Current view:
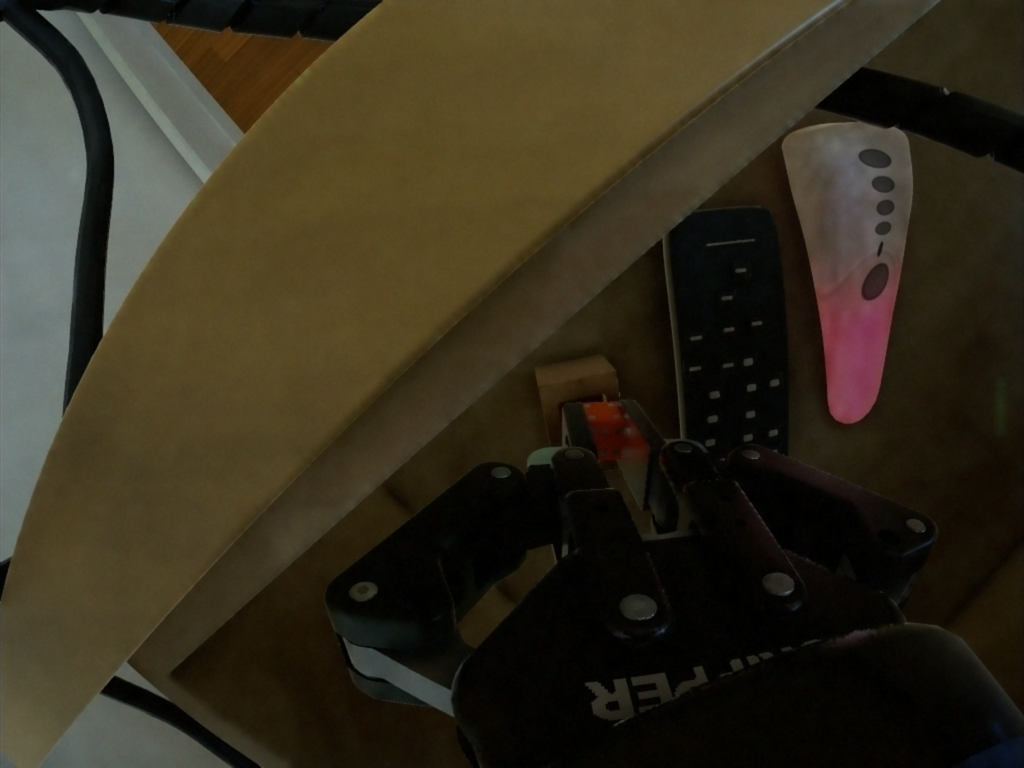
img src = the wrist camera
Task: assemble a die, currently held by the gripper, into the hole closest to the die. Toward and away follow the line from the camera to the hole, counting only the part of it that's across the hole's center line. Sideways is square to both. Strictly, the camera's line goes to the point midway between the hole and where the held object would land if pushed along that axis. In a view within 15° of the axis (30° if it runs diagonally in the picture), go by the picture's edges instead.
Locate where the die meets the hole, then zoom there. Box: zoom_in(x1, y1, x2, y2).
zoom_in(540, 360, 670, 490)
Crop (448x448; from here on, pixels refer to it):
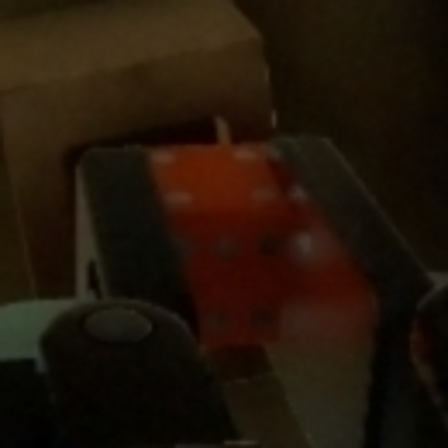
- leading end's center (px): (192, 207)
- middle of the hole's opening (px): (156, 209)
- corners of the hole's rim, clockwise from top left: (58, 147), (225, 112), (250, 269), (88, 303)
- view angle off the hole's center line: 21.0 degrees
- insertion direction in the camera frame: [-0.01, -0.26, 0.97]
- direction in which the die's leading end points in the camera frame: [-0.04, -0.41, 0.91]
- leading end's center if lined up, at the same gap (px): (161, 221)
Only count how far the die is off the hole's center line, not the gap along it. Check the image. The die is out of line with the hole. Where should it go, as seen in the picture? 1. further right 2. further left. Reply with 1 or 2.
2
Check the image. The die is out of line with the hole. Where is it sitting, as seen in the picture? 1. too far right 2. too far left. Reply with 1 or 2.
1
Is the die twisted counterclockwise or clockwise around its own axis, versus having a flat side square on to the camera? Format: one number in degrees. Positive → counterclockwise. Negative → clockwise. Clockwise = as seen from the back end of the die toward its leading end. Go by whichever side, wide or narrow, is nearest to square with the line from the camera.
-22.5
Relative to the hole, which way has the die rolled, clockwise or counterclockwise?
clockwise
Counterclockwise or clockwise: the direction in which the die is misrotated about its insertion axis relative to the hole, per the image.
clockwise
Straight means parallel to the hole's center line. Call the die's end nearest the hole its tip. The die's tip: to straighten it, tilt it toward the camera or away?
Away, by 9.4°.
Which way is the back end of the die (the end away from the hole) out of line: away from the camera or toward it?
Away from the camera
